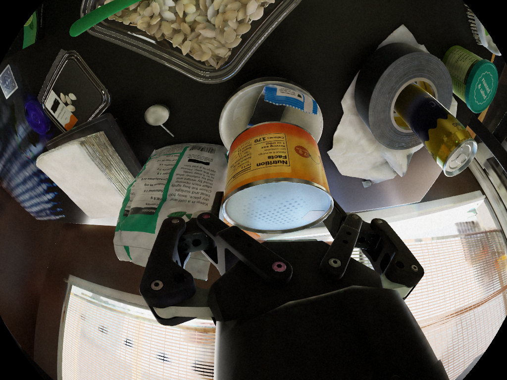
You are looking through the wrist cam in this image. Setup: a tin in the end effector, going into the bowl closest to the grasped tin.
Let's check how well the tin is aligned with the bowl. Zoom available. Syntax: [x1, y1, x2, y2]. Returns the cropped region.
[170, 40, 360, 230]
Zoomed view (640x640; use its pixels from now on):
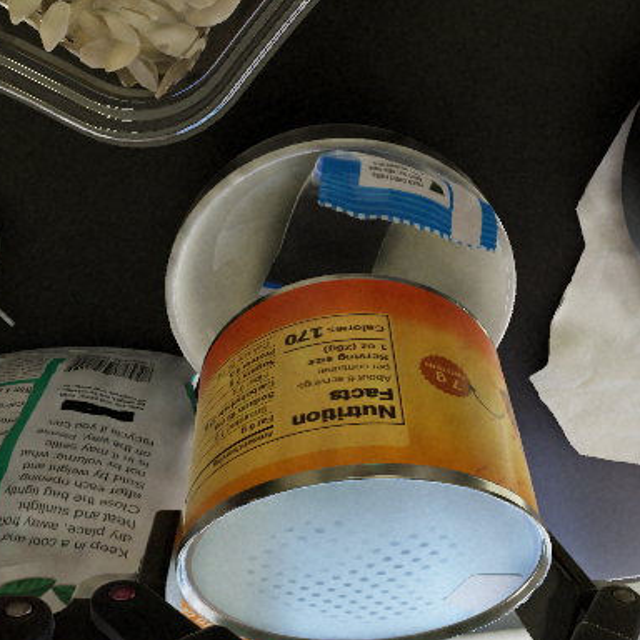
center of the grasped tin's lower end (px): (351, 394)
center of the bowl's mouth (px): (343, 307)
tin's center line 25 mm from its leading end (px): (356, 465)
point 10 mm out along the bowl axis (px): (345, 324)
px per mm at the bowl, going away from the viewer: 2.5
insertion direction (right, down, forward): [0.00, -0.78, 0.62]
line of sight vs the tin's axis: 47°
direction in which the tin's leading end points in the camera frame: [0.01, -0.84, 0.55]
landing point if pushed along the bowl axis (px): (341, 307)
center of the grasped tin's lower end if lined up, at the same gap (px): (353, 393)
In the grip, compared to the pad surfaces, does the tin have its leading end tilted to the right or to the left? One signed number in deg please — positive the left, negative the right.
-1
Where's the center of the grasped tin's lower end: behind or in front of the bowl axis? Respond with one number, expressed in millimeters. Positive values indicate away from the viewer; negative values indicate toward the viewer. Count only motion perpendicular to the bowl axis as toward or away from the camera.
+0.1
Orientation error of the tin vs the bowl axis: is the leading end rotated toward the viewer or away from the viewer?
toward
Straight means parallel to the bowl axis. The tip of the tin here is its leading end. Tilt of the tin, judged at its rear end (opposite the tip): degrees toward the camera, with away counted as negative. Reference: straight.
-5°
